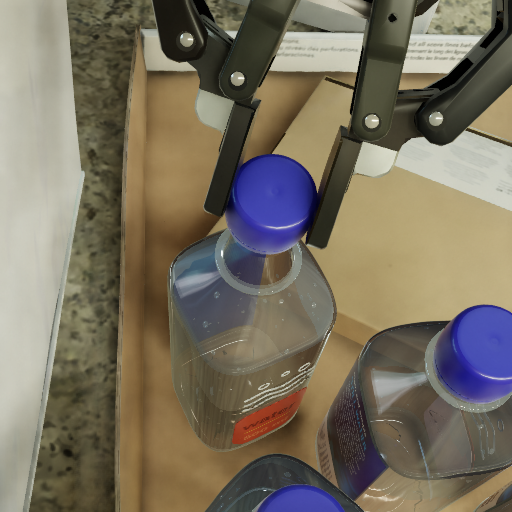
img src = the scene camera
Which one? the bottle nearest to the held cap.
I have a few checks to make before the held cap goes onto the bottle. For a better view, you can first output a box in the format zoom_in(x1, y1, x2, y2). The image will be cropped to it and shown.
zoom_in(160, 120, 320, 280)
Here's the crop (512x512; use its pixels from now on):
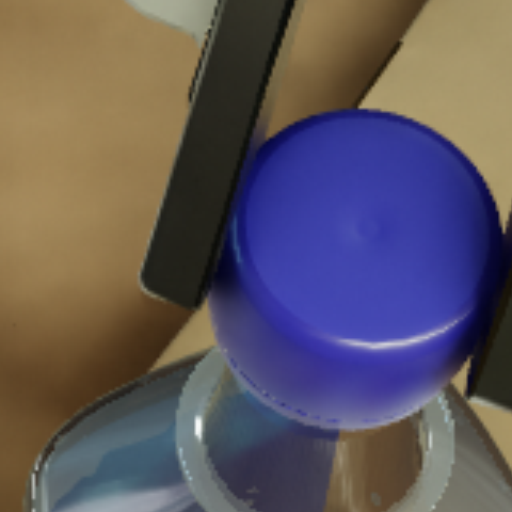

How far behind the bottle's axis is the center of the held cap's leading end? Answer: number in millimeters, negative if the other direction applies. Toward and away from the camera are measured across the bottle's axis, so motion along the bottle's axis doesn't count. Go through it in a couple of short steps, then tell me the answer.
Leading end at [339, 309], bottle at [330, 351]
Gap along the axis ≈ 4.5 mm
Pushed straight on, it lands at [335, 331]
Its miss has a component of 20.7 px away from the viewer
Scale that way ≈ 7.54 px/mm
Offset = 20.7 / 7.54 = 2.7 mm
So: 2.7

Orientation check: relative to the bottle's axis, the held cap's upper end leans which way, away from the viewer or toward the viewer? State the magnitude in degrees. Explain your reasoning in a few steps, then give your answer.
Leading end at [339, 309]
20 mm back along its center line: [365, 235]
If it were straight, that would be at [358, 204]
The difference has a component of 26.9 px toward the viewer
At about 7.95 px/mm, that's 26.9 / 7.95 = 3.4 mm
Its upper end leans asin(3.4 / 20) = 10° that way, so its leading end points away from the viewer
So: 10° toward

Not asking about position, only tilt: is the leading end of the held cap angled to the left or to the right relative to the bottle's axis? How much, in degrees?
4° left
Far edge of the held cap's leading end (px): [361, 192]
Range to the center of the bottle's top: 26.2 cm
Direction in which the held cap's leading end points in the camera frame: [-0.12, 0.33, 0.94]
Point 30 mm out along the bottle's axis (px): [358, 194]
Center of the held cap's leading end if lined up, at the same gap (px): [334, 329]
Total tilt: 10°
